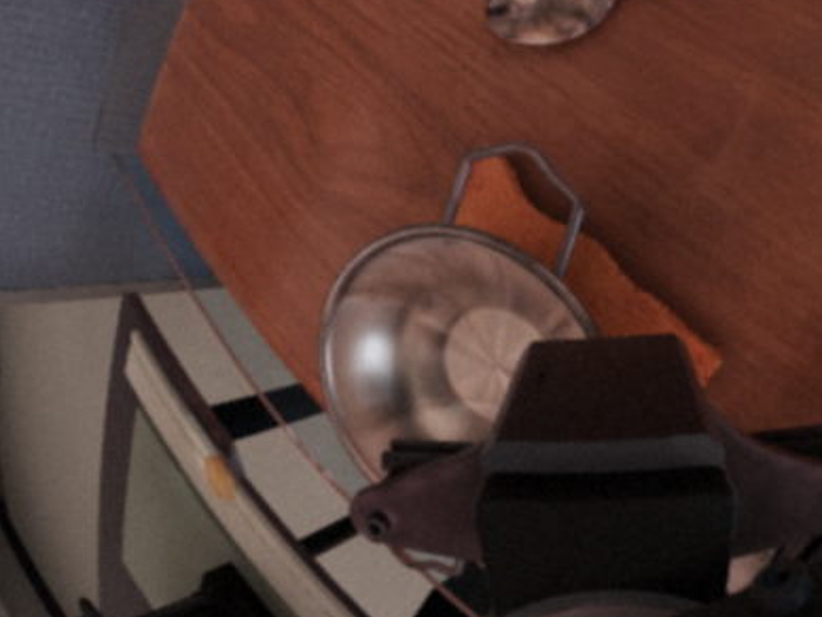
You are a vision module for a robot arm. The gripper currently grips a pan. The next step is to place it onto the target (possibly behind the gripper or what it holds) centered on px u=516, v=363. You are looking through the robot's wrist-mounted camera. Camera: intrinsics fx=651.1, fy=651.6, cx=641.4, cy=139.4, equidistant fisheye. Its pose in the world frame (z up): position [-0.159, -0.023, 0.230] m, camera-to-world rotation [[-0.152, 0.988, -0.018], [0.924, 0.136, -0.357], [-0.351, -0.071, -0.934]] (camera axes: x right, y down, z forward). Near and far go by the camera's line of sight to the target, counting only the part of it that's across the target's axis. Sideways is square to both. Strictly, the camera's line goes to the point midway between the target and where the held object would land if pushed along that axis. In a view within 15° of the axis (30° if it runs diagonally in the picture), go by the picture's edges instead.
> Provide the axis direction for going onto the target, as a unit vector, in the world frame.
[0.00, 0.00, -1.00]
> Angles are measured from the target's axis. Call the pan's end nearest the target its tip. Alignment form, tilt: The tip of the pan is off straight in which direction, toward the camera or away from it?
The tip is off straight by 5° away from the camera.
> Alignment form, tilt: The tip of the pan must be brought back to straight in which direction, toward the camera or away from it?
The tip must be brought back 5° toward the camera.
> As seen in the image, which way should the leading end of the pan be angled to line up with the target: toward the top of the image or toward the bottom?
bottom
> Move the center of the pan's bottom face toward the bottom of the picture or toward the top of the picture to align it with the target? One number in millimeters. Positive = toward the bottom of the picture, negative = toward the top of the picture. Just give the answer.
1.5
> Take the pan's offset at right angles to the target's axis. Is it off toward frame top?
Yes
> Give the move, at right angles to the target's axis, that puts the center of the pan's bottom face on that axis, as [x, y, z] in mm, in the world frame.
[1.0, 1.2, 0.0]
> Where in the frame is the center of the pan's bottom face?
[498, 366]
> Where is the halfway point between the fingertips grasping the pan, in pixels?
[611, 398]
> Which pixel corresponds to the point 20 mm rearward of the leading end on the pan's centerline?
[469, 386]
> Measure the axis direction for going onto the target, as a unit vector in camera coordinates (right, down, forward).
[0.35, 0.07, 0.93]
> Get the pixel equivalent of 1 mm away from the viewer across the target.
2.4
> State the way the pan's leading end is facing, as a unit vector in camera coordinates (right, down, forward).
[0.23, 0.00, 0.97]
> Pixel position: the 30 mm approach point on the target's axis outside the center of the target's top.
[463, 386]
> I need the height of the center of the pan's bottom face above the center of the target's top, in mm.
9.2
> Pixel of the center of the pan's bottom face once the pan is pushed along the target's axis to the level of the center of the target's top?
[513, 359]
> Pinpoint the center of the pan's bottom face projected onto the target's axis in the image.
[501, 370]
